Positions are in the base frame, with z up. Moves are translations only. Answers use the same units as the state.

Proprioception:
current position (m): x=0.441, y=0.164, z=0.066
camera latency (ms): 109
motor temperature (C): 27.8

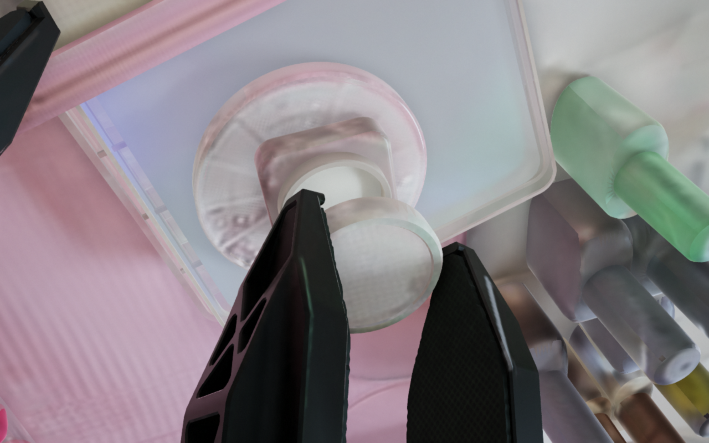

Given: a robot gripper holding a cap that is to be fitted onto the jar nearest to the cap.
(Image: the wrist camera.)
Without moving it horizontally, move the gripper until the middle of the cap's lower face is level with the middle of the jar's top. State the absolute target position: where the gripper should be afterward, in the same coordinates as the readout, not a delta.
x=0.441, y=0.164, z=0.045
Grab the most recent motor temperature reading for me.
27.8 C
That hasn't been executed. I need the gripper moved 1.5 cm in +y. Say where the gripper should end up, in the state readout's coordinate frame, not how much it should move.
x=0.441, y=0.179, z=0.066
